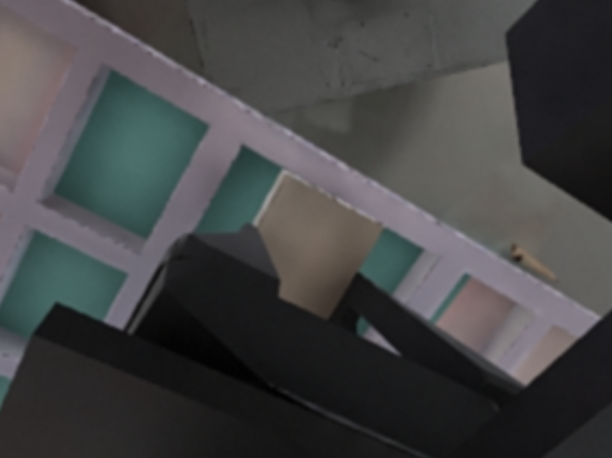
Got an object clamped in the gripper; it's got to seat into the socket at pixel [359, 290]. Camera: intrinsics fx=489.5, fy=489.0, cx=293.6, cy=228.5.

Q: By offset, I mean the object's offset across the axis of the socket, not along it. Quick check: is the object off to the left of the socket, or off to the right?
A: It's off to the left.
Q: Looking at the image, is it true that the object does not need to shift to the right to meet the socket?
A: No
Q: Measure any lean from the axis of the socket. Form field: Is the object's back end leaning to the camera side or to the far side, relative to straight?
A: The back end leans 3° to the camera side.
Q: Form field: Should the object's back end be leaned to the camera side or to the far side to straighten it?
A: The back end should be leaned 3° to the far side.
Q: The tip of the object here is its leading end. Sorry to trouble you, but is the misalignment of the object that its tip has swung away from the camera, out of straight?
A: Yes
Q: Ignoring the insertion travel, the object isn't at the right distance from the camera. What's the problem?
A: It's too close to the camera.
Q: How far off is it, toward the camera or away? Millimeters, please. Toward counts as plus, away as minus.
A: +31.1 mm
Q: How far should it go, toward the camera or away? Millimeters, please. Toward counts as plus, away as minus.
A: -31.1 mm
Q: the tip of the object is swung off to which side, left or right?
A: left
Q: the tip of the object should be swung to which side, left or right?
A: right
